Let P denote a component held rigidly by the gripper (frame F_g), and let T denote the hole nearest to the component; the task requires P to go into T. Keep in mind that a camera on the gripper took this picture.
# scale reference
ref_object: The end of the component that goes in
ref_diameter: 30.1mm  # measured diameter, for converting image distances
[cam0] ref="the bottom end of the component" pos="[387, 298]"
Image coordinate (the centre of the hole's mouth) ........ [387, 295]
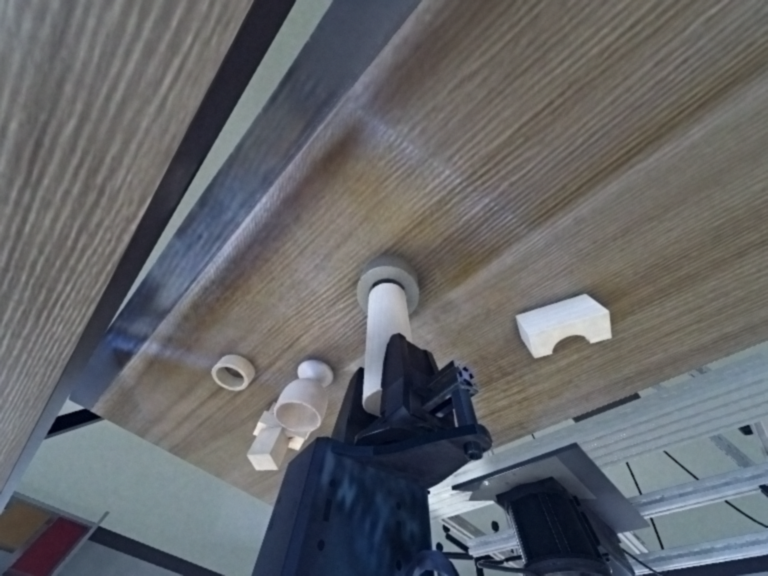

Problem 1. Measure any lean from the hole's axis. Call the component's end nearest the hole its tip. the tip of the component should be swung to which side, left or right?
right
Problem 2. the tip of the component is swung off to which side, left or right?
left
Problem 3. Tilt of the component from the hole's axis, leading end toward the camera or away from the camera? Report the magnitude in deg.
Toward, 7°
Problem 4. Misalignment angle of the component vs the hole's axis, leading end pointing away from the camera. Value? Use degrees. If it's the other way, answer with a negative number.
-7
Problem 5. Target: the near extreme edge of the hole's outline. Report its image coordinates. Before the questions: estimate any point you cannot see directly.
[389, 278]
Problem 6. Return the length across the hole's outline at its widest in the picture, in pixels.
38 px
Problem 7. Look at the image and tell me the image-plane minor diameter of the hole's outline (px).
33 px
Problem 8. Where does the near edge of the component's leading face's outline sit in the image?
[389, 282]
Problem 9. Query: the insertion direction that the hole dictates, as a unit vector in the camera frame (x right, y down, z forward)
[0.07, -0.45, 0.89]
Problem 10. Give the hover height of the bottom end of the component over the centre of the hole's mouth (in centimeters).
0.41 cm
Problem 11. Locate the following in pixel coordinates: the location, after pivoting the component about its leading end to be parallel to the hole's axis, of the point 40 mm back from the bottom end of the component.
[383, 327]
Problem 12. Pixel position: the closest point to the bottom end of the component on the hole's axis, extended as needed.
[387, 298]
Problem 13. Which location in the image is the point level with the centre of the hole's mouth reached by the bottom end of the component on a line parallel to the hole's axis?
[387, 295]
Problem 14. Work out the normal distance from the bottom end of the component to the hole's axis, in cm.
0.01 cm
